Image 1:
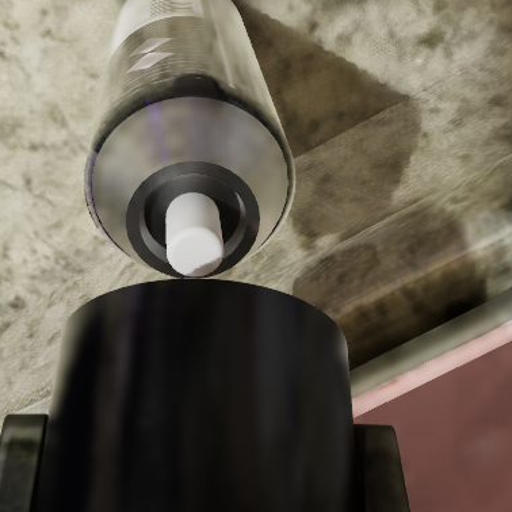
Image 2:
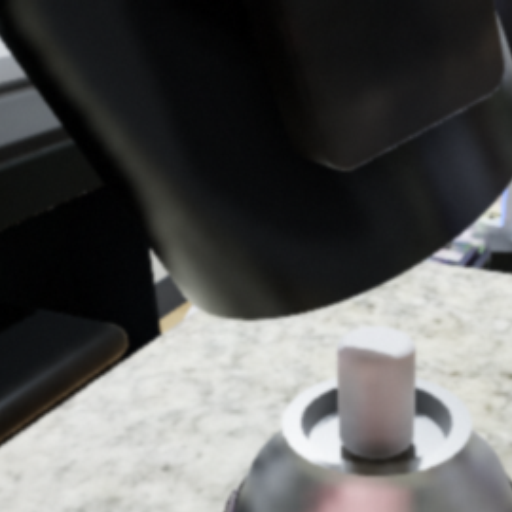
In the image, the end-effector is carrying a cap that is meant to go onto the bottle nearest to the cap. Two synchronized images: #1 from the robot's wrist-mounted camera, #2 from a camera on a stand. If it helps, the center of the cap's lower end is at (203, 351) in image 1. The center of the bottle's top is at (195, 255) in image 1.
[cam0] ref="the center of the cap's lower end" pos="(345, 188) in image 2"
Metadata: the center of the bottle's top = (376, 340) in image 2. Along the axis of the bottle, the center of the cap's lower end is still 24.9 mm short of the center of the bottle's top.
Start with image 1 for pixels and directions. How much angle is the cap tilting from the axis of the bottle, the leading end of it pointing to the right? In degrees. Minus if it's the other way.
6

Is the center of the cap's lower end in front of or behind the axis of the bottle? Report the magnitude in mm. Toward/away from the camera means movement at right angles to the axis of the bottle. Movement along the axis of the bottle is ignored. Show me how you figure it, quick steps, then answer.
Image 1: leading end at (203, 351), bottle at (195, 255)
Image 2: leading end at (345, 188), bottle at (376, 340)
Let g be the gap along the axis, d the offset away from image 1's camera, and s the offset to the right in image 1
s ≈ 0.0 mm
In image 1 it looks 17.5 mm out along the axis: 0.52 g + 0.85 d = 17.5
In image 2 it looks 20.5 mm out along the axis: 0.89 g - 0.3 d - 0.35 s = 20.5
Solving: g = 24.8 mm, d = 5.4 mm
Final answer: Behind, 5.4 mm

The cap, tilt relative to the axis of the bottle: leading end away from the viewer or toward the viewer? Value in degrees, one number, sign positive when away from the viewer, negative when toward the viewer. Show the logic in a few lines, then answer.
If it were straight, the cap would be seen about 38° from end-on
It's seen about 64° from end-on
Its rear end leans 64 - 38 = 26° away from the viewer, so its leading end points toward the viewer
Final answer: -26
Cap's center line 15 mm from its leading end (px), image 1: (200, 432)
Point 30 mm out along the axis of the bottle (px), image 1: (202, 345)
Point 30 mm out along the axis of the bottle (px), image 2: (375, 143)
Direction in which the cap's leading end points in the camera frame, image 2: [0.42, 0.71, 0.57]
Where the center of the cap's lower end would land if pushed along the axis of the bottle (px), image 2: (348, 351)
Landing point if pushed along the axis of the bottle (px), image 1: (197, 276)
